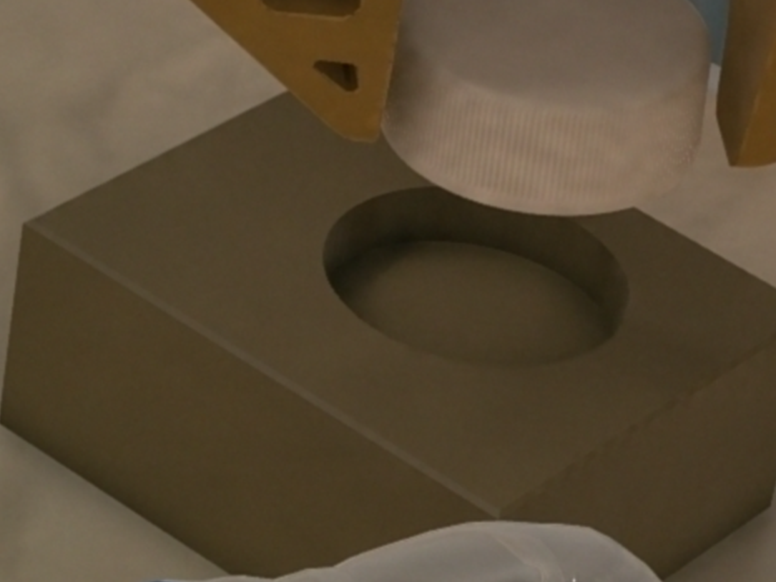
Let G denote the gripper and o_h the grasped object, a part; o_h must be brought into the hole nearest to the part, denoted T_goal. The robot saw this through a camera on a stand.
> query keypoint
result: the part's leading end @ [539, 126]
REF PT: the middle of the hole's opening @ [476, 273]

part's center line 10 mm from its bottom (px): [549, 49]
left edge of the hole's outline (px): [323, 243]
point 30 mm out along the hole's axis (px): [518, 59]
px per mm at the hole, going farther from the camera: 4.7
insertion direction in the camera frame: [-0.16, 0.82, 0.55]
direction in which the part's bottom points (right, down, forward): [-0.11, 0.83, 0.55]
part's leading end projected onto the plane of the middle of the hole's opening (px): [494, 353]
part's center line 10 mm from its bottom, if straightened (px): [554, 50]
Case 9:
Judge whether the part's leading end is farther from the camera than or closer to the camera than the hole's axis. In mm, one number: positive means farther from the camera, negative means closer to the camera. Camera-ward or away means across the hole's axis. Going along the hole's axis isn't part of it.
-16
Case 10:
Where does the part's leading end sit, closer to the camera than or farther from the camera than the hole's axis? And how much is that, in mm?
16 mm closer
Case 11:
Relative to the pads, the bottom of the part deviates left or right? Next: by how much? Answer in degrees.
2° right
